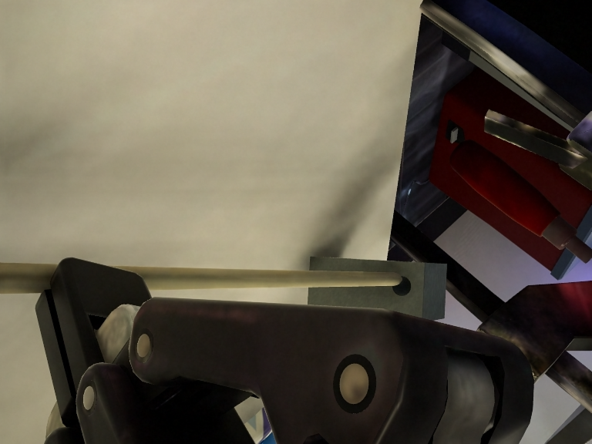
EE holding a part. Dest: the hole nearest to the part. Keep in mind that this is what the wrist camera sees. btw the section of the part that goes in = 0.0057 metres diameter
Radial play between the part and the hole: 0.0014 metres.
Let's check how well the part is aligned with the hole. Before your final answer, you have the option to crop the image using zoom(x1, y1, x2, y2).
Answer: zoom(330, 230, 430, 330)
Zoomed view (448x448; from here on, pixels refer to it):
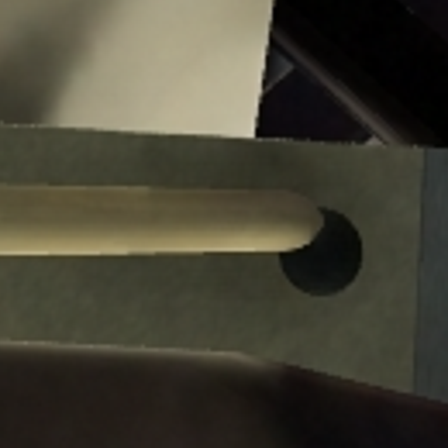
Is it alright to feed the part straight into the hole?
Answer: No. Tilt the part's tail end 8 deg to the near side, pivoting on its leading end. Shift the part 3 mm toward the bottom of the picture. Then guide it straight in.
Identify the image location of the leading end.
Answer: (314,220)
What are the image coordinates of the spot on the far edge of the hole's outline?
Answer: (278,252)
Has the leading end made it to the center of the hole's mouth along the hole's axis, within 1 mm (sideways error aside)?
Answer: Yes
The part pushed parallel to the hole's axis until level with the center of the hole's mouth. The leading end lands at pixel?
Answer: (317,220)
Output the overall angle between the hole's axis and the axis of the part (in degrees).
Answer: 8
